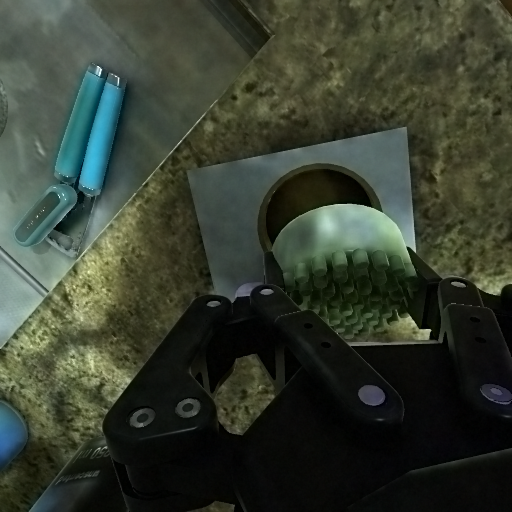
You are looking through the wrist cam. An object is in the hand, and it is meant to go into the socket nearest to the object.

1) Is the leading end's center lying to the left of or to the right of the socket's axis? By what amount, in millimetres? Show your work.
Leading end at (333, 246), socket at (318, 227)
Gap along the axis ≈ 22.8 mm
Pushed straight in, it lands at (330, 235)
Its miss has a component of 12.6 px to the right
Scale that way ≈ 1.86 px/mm
Offset = 12.6 / 1.86 = 6.8 mm
Final answer: right, 6.8 mm
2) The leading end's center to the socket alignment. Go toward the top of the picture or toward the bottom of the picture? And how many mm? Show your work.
Leading end at (333, 246), socket at (318, 227)
Gap along the axis ≈ 22.8 mm
Pushed straight in, it lands at (330, 235)
Its miss has a component of 7.4 px toward the bottom of the picture
Scale that way ≈ 1.79 px/mm
Offset = 7.4 / 1.79 = 4.1 mm
Final answer: up, 4.1 mm
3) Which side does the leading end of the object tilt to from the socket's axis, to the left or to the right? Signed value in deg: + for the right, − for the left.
-8
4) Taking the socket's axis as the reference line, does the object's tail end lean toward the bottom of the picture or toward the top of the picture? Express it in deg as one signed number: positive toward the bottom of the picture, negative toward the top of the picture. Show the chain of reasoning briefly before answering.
Leading end at (333, 246)
30 mm back along its center line: (343, 298)
If it were straight, that would be at (337, 265)
The difference has a component of 37.9 px toward the bottom of the picture
At about 2.24 px/mm, that's 37.9 / 2.24 = 16.9 mm
Its tail end leans asin(16.9 / 30) = 34° that way, so its leading end points toward the top of the picture
Final answer: 34
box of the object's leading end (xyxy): [273, 201, 395, 280]
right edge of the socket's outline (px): (377, 229)
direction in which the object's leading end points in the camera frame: [-0.01, -0.78, 0.63]
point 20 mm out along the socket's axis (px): (319, 235)
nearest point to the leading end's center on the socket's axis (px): (319, 237)
